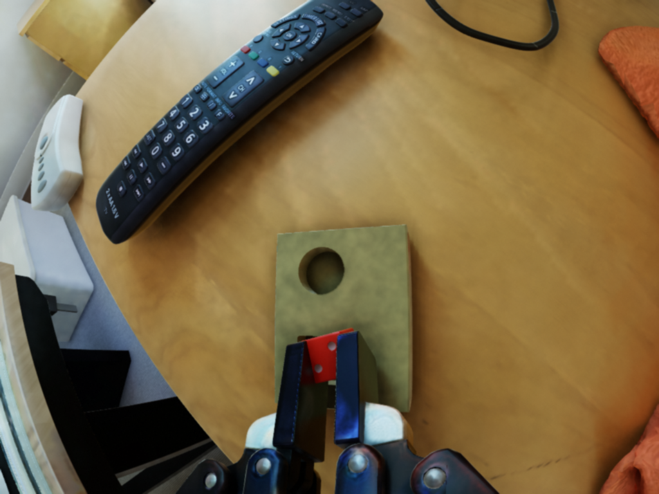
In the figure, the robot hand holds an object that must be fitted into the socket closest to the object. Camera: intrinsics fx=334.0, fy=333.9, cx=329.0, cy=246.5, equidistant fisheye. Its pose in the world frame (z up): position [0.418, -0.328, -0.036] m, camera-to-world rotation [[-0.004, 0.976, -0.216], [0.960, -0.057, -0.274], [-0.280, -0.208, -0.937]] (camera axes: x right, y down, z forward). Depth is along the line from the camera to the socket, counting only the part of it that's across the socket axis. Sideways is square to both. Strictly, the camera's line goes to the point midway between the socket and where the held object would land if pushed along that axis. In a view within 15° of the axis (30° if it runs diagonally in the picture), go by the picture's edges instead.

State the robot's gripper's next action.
Swing the object's back end 5° towards the camera, pivoting on its leading end. Twist it 15° clockwise, as seen from its back end. Move the object 9.2 mm away from the camera. Then guide it straight in.
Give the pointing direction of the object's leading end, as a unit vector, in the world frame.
[-0.05, 0.06, -1.00]
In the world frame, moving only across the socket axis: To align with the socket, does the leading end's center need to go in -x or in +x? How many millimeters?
3.8 mm +x
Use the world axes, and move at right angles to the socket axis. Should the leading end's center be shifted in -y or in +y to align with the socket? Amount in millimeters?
8.4 mm -y
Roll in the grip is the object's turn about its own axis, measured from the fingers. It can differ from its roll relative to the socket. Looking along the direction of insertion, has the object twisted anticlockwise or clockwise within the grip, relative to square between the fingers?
anticlockwise
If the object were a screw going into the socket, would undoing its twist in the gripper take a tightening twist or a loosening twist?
It would take a tightening twist of 3 degrees.
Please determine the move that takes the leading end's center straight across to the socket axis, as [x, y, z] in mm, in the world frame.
[3.8, -8.4, 0.0]
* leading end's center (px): [339, 352]
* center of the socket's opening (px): [320, 360]
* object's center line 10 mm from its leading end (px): [330, 356]
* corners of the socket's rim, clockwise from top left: [297, 335], [344, 336], [344, 385], [297, 382]
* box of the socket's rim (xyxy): [297, 335, 344, 385]
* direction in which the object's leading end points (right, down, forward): [0.34, 0.15, 0.93]
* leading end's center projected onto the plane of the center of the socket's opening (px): [341, 351]
